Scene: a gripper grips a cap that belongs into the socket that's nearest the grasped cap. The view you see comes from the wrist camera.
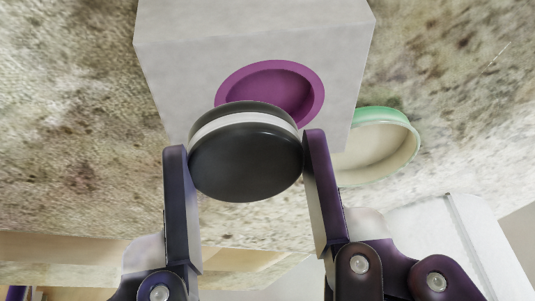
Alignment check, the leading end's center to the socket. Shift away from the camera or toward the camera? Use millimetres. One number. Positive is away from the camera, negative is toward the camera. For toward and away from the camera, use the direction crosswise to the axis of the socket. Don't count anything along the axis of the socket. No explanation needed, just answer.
19.7

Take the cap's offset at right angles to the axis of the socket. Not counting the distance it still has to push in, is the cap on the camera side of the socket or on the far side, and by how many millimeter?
On the camera side, 19.7 mm.

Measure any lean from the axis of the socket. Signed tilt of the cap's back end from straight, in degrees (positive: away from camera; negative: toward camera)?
-4°

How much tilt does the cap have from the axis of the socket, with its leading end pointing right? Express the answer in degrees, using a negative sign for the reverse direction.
-1
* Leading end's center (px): (243, 141)
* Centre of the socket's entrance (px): (270, 103)
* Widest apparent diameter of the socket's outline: 91 px
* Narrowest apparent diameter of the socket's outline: 63 px
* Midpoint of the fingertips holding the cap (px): (244, 147)
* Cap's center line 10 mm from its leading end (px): (246, 162)
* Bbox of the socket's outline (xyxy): [224, 68, 314, 132]
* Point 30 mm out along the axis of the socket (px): (279, 156)
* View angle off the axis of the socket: 47°
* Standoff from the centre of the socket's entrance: 34.9 mm
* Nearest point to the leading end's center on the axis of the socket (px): (281, 166)
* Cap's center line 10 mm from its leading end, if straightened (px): (246, 163)
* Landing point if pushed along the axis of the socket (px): (236, 75)
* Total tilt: 4°
